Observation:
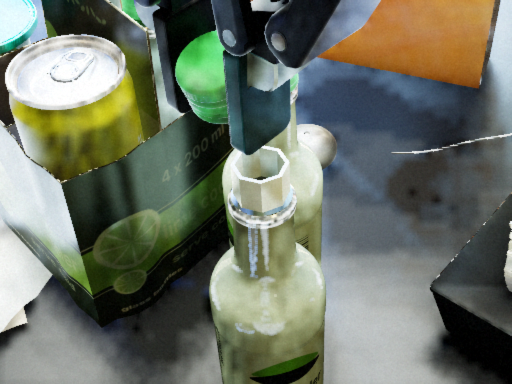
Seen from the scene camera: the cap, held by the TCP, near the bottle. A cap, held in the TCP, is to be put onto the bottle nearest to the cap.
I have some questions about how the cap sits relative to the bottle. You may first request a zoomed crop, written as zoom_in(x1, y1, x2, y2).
zoom_in(150, 30, 360, 240)
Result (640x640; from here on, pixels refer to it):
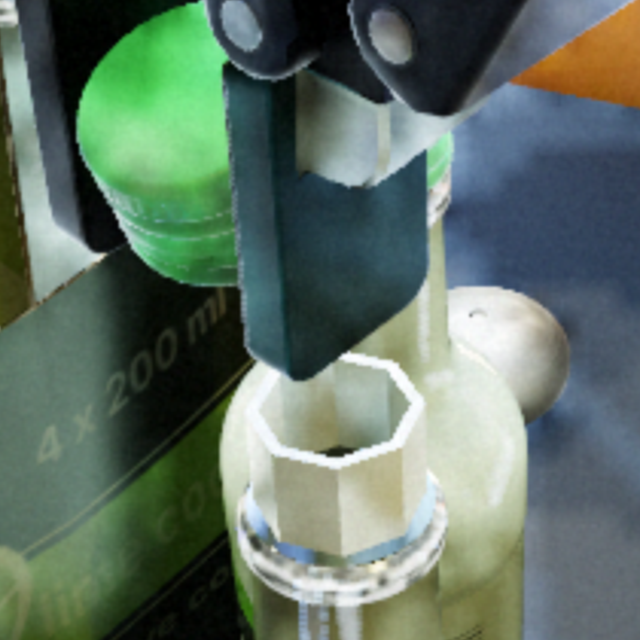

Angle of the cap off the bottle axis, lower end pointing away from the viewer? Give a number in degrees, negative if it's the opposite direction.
15

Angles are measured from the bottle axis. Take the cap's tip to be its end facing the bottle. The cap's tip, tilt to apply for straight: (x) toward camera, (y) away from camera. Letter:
x

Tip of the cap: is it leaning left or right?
Right.

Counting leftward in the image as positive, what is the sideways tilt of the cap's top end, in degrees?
15°
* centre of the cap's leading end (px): (244, 194)
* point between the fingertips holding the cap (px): (232, 265)
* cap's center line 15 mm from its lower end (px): (197, 104)
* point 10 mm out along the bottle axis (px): (330, 339)
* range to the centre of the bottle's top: 26.7 cm
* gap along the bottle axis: 31.7 mm
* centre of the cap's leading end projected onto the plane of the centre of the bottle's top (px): (264, 419)
